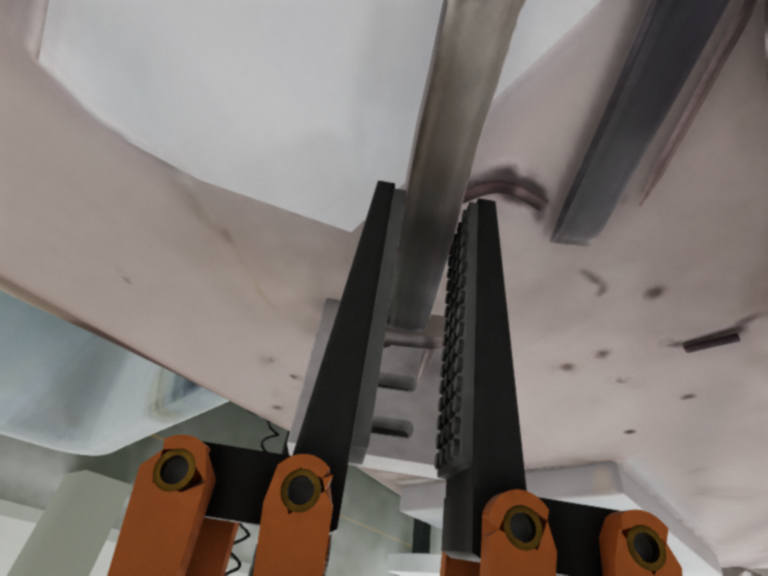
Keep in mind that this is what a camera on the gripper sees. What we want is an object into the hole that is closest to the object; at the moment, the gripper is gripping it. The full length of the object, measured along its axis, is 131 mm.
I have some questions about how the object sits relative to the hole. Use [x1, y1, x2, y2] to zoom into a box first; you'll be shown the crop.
[210, 130, 500, 420]
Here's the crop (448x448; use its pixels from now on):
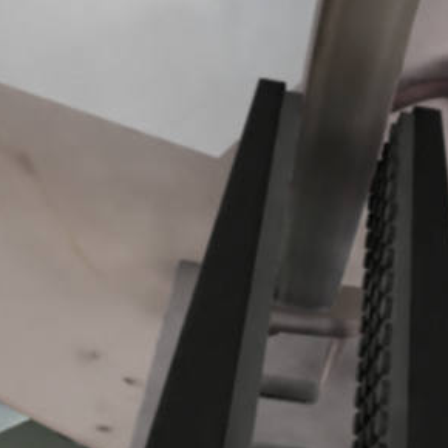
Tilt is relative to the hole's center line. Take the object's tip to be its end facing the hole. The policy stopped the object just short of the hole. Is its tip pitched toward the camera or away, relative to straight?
Its tip is pitched toward the camera.
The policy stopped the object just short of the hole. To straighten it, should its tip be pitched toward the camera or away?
Its tip should be pitched away from the camera.
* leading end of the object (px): (274, 381)
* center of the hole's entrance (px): (262, 385)
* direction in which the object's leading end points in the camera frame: [-0.13, 0.72, 0.68]
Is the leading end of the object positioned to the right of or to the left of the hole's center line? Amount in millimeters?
2.8 mm right
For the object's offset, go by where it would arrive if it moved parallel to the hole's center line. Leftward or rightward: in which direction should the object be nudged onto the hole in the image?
Leftward
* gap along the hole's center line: 3.1 mm
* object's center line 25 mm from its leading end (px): (289, 319)
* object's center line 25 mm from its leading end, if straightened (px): (288, 329)
